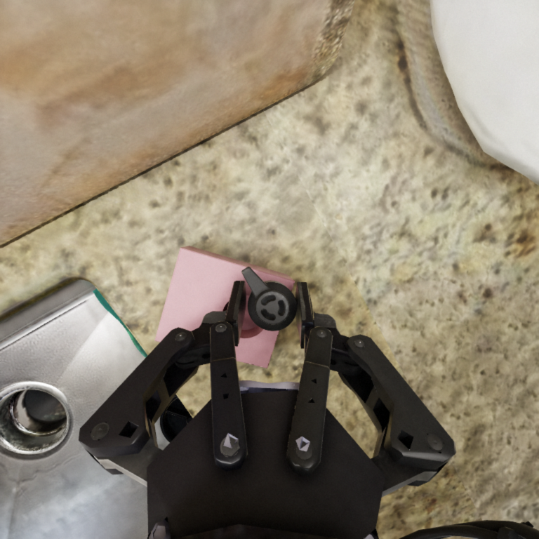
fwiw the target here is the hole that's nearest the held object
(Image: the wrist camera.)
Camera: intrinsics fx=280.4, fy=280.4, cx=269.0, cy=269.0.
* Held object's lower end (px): (271, 301)
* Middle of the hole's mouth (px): (245, 316)
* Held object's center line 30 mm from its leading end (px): (273, 306)
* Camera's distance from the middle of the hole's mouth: 20.3 cm
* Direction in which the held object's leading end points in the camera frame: [-0.04, 0.02, 1.00]
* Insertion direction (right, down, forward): [-0.10, -0.12, 0.99]
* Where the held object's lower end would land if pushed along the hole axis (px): (270, 300)

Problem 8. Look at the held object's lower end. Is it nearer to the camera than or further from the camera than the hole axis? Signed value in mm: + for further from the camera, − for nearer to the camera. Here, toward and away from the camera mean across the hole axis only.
-7

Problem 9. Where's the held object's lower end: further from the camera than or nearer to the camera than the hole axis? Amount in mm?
Nearer, 7 mm

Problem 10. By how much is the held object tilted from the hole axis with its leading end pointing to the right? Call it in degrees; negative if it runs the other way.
2

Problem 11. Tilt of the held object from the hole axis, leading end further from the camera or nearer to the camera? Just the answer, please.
Further

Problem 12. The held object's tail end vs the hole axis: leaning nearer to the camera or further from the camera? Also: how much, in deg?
Nearer, 8°

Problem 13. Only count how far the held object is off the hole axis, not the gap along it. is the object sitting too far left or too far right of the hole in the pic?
too far right

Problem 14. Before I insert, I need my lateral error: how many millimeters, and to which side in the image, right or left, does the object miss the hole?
20 mm, right

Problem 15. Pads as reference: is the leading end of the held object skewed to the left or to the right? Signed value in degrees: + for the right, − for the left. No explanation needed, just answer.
-2
